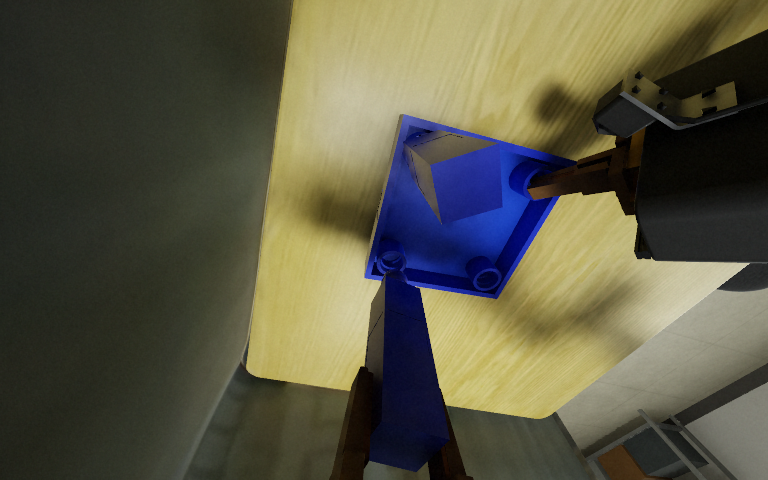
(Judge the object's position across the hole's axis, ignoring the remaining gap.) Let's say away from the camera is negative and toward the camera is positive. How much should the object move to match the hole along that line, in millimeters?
-8.0 mm
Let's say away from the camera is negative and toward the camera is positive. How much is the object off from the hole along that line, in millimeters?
+8.0 mm
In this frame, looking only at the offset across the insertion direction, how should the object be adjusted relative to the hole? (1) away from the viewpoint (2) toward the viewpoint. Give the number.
1
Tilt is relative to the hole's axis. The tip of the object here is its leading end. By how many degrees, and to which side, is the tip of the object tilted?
3° to the right
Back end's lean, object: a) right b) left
b
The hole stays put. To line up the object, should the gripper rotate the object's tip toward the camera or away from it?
Rotate the tip 4° toward the camera.
